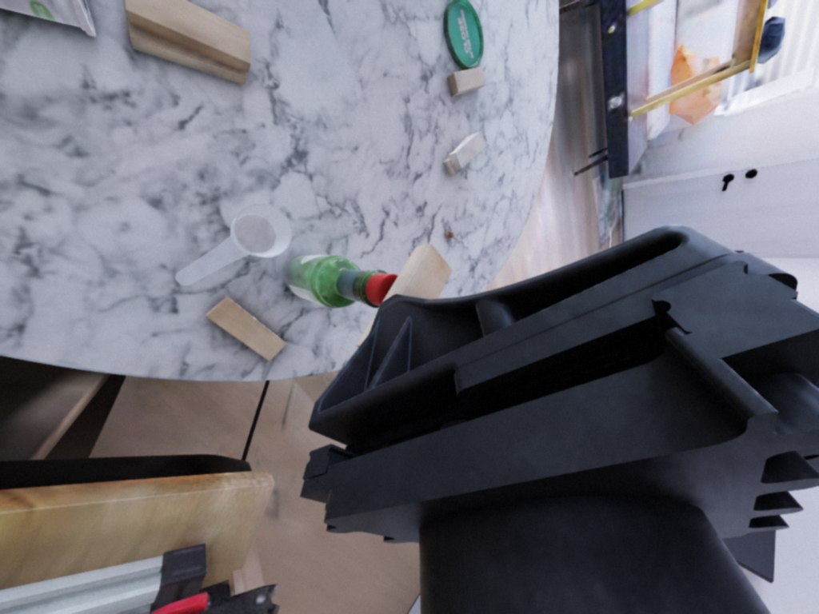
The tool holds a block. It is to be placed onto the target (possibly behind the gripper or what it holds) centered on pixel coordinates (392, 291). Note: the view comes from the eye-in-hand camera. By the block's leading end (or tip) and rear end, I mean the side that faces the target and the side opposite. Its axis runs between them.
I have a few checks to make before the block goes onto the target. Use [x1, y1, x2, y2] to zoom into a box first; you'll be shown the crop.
[270, 190, 470, 390]
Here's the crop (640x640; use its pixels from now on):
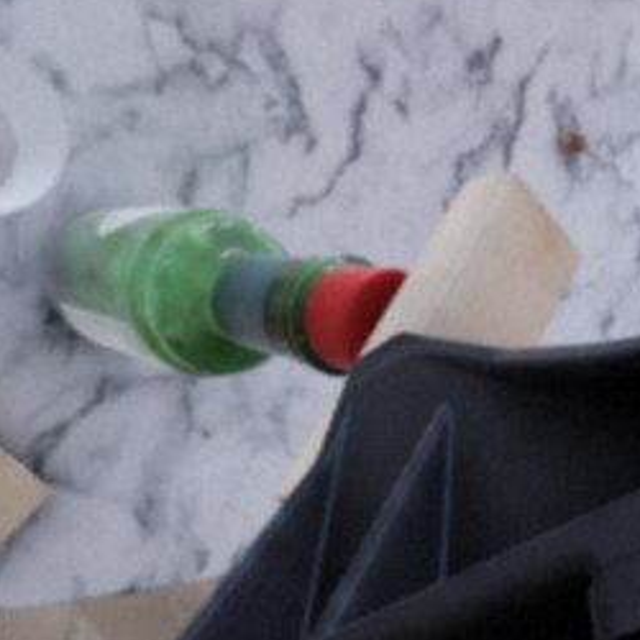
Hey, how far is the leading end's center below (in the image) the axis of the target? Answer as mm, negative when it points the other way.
7
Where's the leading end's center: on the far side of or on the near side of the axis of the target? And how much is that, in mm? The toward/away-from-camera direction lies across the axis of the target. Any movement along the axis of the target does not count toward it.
0 mm
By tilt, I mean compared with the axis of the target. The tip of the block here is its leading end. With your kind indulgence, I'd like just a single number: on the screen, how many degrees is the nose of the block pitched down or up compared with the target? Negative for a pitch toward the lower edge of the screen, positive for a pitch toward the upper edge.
-9°
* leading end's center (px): x=418, y=364
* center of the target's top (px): x=391, y=324
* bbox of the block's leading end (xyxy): [271, 181, 532, 567]
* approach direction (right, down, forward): [-0.63, -0.14, 0.77]
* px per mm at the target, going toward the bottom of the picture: 4.9
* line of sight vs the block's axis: 39 degrees
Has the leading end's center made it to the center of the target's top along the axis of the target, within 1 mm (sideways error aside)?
no
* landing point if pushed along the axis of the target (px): x=384, y=356
